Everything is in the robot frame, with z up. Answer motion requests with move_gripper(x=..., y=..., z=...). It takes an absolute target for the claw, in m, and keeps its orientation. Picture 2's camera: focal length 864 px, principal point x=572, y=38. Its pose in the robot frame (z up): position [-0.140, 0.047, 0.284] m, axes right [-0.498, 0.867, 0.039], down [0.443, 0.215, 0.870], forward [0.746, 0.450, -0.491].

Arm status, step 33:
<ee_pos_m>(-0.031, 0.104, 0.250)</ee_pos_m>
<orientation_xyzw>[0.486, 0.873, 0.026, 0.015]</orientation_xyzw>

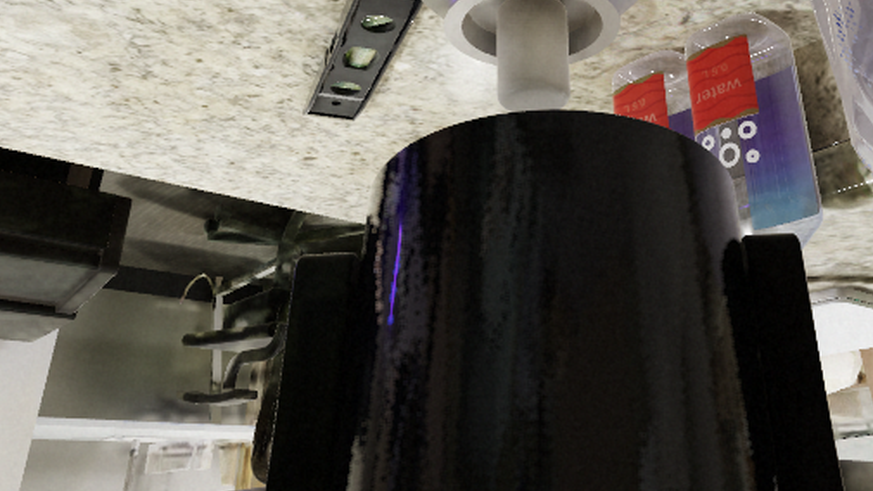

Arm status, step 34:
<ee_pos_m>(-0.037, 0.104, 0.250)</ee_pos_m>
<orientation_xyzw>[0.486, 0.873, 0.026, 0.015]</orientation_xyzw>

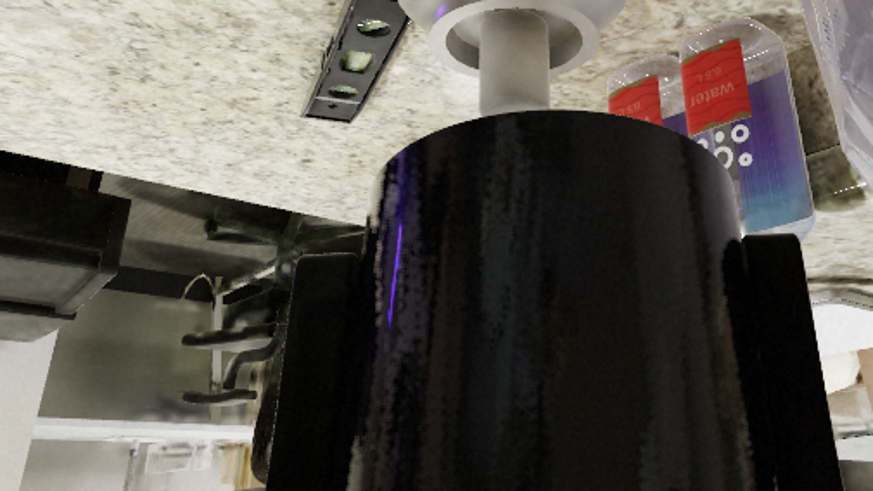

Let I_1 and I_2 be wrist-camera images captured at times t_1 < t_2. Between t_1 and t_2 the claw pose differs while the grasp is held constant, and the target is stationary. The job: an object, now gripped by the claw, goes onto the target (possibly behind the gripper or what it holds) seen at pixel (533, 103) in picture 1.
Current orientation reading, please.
[0.486, 0.873, 0.026, 0.015]
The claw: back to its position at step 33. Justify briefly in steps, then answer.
Now at (-0.037, 0.104, 0.250)
Move by (0.006, 0.000, 0.000)
x: -0.037 + 0.006 = -0.031
y: 0.104 + 0.000 = 0.104
z: 0.250 + 0.000 = 0.250
Final answer: move_gripper(x=-0.031, y=0.104, z=0.250)
